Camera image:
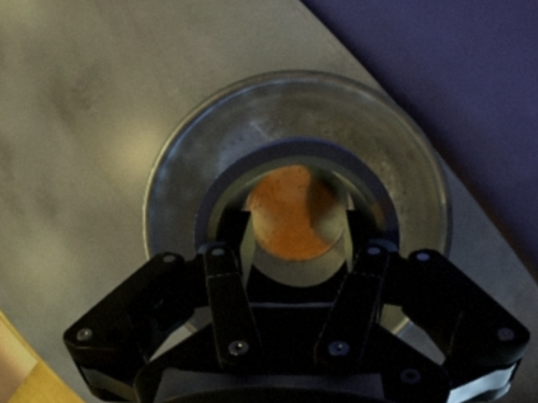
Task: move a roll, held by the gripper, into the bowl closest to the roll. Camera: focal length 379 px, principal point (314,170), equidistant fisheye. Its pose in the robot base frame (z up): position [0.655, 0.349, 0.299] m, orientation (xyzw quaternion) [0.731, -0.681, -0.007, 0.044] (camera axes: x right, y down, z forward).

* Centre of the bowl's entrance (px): (298,235)
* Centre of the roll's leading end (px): (298,232)
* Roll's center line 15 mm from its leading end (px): (299,242)
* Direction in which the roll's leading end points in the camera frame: [-0.08, -0.16, 0.98]

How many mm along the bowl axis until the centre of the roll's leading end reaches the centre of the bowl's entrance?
Unclear when looking along the axis: roughly 27 to 51 mm. A side view would help.
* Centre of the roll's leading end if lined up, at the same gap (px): (299,251)
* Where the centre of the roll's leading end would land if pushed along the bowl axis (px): (298,219)

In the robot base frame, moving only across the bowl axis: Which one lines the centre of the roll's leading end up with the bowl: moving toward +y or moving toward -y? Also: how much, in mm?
1.1 mm -y

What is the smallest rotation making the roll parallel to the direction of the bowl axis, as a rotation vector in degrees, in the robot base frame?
[-2, 5, 0]

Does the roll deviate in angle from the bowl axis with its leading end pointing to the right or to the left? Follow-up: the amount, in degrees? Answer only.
2° left

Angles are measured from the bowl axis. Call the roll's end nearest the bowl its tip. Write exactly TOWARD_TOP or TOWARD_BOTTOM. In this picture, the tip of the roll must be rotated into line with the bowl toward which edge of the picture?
TOWARD_BOTTOM

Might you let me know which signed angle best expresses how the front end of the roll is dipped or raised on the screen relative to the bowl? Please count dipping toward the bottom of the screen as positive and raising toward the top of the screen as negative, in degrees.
-5°

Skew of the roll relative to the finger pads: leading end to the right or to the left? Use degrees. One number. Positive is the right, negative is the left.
-4

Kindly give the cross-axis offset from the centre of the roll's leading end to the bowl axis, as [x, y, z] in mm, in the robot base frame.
[-10.2, -1.1, 0.0]

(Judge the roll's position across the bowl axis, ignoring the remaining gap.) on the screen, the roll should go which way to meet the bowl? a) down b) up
a

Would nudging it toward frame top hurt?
Yes
